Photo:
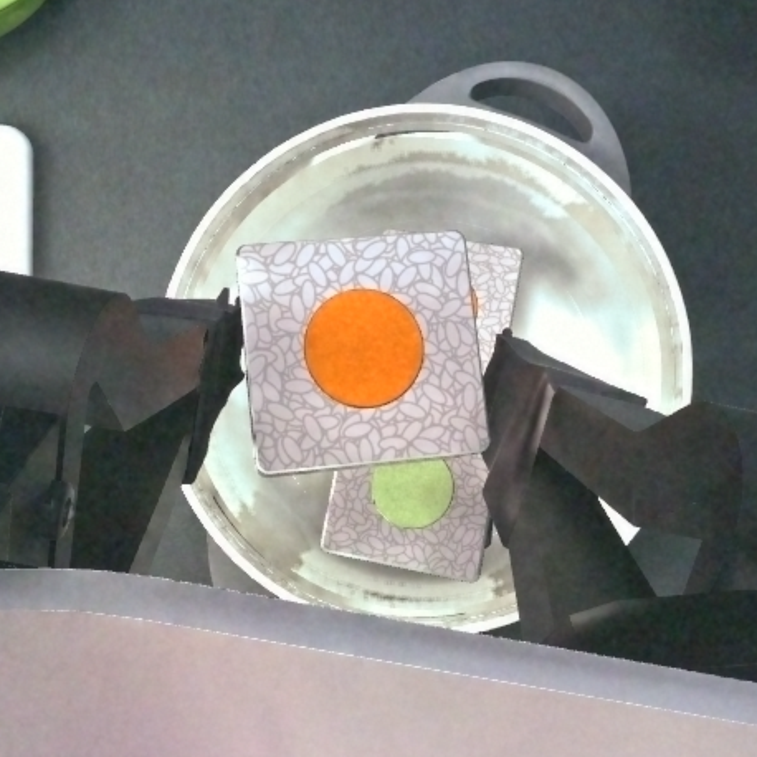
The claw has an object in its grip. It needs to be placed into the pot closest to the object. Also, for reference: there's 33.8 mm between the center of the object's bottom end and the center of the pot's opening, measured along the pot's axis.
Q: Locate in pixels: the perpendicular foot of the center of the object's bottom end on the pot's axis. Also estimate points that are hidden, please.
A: [408, 343]

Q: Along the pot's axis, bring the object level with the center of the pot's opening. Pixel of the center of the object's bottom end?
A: [367, 383]

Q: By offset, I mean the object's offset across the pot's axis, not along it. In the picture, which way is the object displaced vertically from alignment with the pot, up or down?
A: Down

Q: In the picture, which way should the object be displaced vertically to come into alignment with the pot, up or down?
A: Up

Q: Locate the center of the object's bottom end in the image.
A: [349, 368]

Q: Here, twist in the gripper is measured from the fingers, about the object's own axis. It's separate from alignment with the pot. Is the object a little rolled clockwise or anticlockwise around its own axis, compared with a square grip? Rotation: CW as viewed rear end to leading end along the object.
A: Anticlockwise

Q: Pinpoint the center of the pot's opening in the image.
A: [416, 363]

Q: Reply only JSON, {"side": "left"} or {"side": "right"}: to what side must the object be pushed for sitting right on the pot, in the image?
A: {"side": "right"}

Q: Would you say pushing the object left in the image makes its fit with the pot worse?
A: Yes

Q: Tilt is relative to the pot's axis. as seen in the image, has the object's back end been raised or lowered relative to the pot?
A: it's been raised.

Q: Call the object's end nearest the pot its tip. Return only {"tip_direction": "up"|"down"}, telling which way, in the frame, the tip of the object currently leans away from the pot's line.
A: {"tip_direction": "down"}
